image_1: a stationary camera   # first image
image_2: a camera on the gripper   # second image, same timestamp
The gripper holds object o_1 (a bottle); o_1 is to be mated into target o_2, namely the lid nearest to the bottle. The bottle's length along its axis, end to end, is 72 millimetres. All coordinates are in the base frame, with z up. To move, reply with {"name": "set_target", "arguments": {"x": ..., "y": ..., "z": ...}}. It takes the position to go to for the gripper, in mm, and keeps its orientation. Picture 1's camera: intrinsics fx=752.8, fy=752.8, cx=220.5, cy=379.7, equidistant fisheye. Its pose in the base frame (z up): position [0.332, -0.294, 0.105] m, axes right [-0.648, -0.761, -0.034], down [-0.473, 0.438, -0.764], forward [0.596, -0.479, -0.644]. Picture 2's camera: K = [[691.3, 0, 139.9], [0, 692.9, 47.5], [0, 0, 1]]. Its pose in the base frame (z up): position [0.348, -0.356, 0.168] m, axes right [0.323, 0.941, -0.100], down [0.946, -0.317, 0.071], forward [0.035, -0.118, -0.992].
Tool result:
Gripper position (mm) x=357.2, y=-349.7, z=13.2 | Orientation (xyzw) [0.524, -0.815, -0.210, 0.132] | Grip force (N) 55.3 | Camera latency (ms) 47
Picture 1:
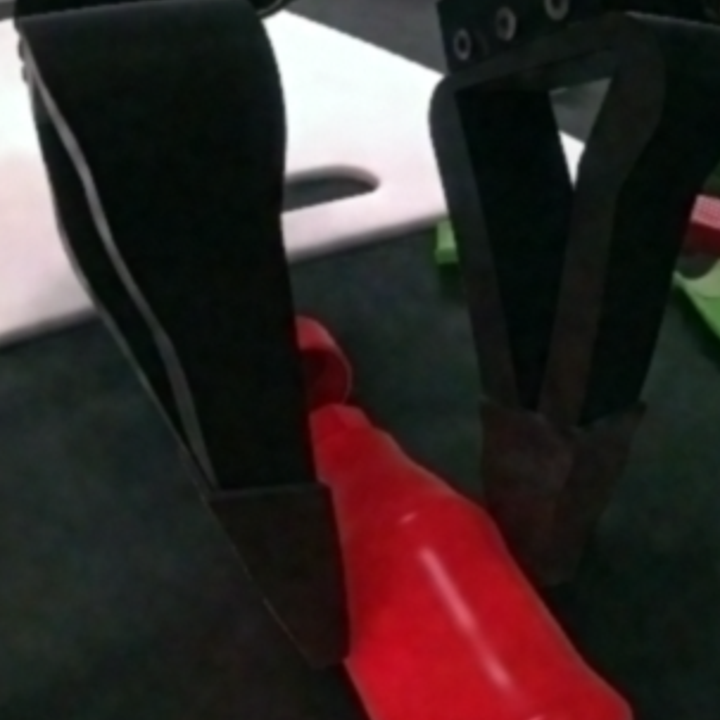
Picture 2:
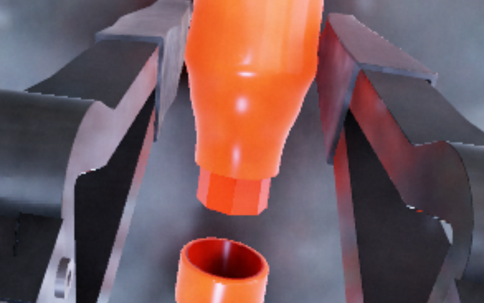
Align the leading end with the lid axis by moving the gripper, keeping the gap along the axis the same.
{"name": "set_target", "arguments": {"x": 357.5, "y": -349.6, "z": 15.3}}
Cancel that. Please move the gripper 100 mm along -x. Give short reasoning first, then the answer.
Now at x=357.2, y=-349.7, z=13.2
Move by x=-100.0, y=0.0, z=0.0
x: 357.2 - 100.0 = 257.2
y: -349.7 + 0.0 = -349.7
z: 13.2 + 0.0 = 13.2
=> {"name": "set_target", "arguments": {"x": 257.2, "y": -349.7, "z": 13.2}}
